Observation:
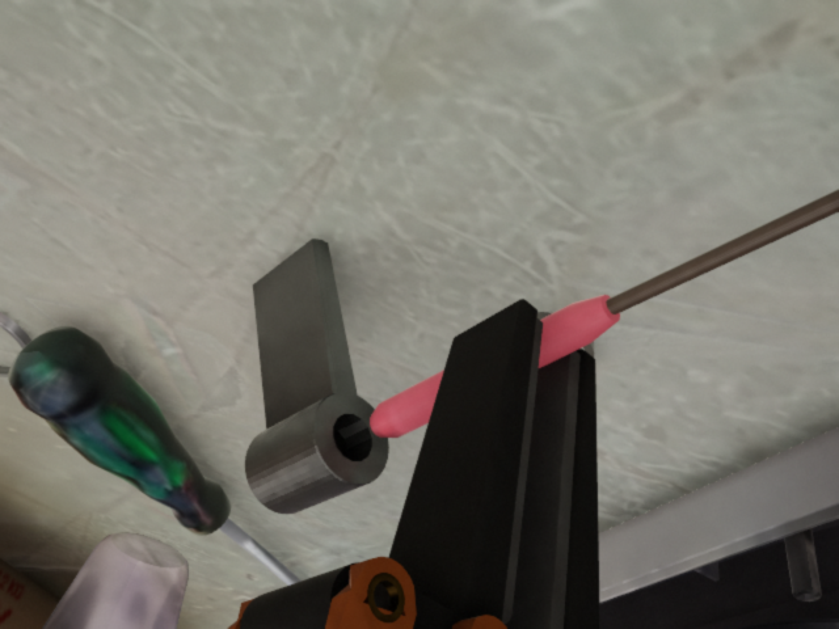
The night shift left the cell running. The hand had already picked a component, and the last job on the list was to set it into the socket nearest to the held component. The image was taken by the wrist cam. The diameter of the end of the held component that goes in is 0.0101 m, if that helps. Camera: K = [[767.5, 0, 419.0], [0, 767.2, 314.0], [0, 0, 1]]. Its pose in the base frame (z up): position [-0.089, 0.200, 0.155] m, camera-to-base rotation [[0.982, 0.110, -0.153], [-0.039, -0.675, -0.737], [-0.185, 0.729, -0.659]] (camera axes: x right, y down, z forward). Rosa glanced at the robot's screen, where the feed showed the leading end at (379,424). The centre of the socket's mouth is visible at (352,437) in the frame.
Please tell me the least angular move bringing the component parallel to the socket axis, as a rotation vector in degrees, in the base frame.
[0, 0, 0]
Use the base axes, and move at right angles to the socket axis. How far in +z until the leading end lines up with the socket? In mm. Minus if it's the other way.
4
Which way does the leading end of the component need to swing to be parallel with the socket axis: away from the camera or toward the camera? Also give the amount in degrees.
Away, 0.5 degrees
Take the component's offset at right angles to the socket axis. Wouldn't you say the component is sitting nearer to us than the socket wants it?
No
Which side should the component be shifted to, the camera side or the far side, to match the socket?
The camera side, 5 mm.
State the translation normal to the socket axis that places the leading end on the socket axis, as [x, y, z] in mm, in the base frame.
[-2.2, 2.2, 3.6]
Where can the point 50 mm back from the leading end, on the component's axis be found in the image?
(529,353)
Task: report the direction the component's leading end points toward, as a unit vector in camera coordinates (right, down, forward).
[-0.68, 0.40, 0.62]
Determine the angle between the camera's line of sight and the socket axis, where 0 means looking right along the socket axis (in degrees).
42.8 degrees
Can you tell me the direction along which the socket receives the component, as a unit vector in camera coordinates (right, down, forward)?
[-0.67, 0.39, 0.62]
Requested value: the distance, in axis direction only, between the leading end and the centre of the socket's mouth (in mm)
6 mm
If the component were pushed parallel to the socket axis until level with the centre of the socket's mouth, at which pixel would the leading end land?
(365,431)
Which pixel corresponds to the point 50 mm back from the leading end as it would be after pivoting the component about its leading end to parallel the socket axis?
(528,354)
